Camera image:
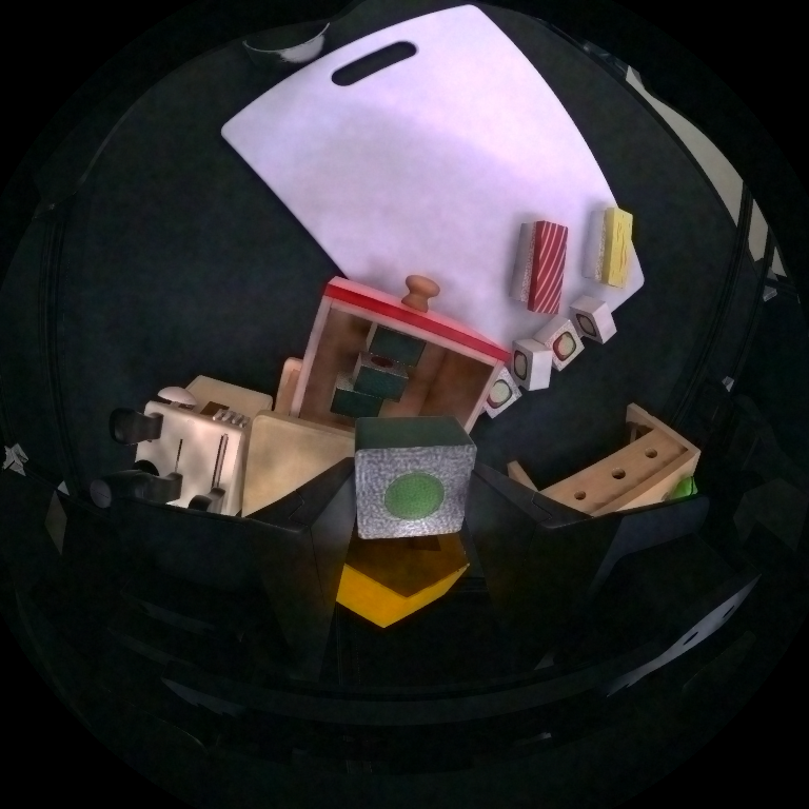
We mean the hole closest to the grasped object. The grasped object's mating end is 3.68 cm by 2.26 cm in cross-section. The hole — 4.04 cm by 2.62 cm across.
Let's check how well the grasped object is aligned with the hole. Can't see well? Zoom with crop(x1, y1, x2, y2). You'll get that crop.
crop(240, 370, 510, 640)
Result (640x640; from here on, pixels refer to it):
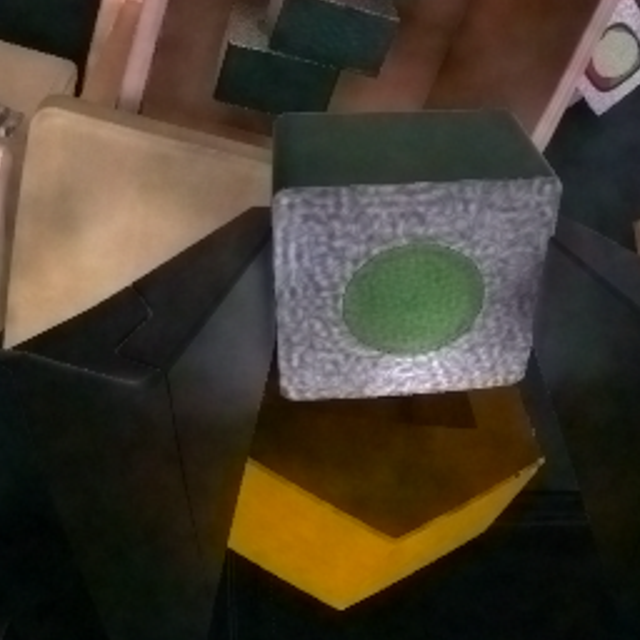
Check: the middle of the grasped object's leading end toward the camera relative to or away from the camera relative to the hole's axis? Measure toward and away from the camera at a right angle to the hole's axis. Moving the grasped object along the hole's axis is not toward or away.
Toward
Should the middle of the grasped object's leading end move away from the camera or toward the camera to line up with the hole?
Away
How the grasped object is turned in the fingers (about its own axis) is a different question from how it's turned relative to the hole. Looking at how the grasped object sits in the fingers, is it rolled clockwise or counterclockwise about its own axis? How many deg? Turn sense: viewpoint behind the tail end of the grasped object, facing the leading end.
6 degrees counterclockwise
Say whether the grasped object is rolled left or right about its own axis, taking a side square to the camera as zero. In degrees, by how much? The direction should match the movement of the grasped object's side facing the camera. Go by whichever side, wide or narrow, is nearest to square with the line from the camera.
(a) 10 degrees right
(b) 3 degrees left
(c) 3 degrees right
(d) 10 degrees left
a
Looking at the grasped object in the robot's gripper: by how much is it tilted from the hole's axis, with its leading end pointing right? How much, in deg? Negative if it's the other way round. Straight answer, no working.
18
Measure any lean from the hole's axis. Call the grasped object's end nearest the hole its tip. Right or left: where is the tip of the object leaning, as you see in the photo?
right
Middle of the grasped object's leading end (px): [395, 348]
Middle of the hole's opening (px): [364, 365]
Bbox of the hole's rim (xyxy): [256, 297, 478, 431]
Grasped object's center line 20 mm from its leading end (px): [400, 247]
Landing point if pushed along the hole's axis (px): [361, 409]
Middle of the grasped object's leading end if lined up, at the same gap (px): [396, 305]
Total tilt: 19 degrees
